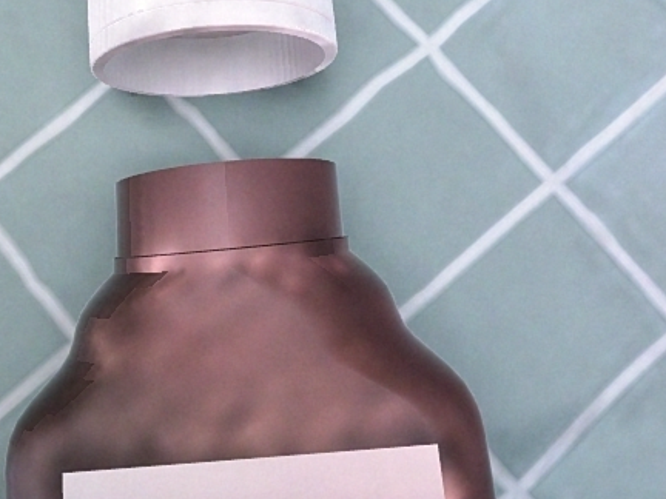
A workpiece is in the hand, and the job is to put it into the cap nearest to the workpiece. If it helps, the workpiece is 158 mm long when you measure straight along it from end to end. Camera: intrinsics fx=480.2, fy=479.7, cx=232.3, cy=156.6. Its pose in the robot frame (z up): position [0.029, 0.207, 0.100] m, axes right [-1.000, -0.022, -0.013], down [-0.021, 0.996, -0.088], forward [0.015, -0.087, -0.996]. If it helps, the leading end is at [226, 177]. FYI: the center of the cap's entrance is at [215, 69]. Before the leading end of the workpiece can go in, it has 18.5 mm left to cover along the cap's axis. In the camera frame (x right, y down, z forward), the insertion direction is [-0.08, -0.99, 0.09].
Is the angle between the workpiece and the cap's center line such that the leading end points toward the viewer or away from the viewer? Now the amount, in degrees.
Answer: Away, 5°

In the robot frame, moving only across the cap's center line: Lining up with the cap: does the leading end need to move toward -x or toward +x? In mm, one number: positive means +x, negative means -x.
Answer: +0.3

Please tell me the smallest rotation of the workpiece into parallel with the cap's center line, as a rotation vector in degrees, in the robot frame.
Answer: [-5, 0, -1]

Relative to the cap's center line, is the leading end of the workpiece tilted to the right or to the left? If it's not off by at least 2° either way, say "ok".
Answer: ok

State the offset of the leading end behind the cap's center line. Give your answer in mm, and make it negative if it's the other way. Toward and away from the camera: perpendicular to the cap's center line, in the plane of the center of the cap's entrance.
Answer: +0.1

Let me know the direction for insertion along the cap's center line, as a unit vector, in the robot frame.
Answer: [0.10, -0.99, 0.00]

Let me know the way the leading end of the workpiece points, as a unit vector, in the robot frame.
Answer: [0.11, -0.99, -0.08]

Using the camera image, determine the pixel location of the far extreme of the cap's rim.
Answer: [217, 93]

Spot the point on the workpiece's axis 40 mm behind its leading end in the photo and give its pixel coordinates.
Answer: [248, 436]

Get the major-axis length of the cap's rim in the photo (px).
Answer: 220 px

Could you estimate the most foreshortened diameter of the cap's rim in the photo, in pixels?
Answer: 62 px

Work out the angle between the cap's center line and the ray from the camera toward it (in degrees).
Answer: 74°

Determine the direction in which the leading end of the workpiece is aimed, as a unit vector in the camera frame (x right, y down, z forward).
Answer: [-0.09, -0.98, 0.17]

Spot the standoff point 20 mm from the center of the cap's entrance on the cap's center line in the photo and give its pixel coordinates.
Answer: [224, 186]

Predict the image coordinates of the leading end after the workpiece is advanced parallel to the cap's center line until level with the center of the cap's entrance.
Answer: [217, 69]

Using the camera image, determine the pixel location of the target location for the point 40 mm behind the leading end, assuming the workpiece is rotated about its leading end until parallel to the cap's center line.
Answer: [245, 427]

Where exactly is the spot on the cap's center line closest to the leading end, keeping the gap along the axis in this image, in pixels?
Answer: [224, 177]
